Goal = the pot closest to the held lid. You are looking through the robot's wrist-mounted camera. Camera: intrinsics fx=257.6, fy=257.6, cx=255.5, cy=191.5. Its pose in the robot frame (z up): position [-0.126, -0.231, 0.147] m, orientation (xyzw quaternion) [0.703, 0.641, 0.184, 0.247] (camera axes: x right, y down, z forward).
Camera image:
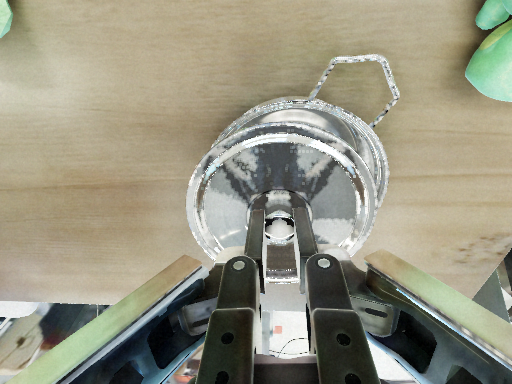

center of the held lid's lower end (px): (279, 214)
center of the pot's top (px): (292, 192)
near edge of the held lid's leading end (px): (271, 121)
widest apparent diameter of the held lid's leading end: 190 px
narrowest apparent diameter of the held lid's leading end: 159 px
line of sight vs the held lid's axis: 34 deg
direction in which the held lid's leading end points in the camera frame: [0.06, -0.48, 0.87]
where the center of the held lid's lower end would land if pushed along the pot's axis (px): (278, 201)
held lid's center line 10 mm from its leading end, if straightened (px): (279, 227)
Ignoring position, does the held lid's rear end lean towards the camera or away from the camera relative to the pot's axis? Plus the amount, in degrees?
7 deg towards
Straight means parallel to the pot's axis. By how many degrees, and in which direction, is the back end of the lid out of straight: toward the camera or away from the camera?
7°, toward the camera
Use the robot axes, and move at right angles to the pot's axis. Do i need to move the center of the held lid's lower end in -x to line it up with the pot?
yes
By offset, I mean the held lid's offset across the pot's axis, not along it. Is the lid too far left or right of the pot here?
left
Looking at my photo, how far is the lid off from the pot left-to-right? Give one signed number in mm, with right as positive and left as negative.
-8 mm
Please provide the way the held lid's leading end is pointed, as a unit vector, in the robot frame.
[0.12, -0.01, -0.99]
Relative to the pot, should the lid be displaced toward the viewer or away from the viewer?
Toward the viewer
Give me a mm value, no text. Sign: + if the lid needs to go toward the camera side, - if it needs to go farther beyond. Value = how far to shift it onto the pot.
6
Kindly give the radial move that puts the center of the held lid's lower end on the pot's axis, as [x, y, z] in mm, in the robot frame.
[-6.0, 8.0, 0.0]
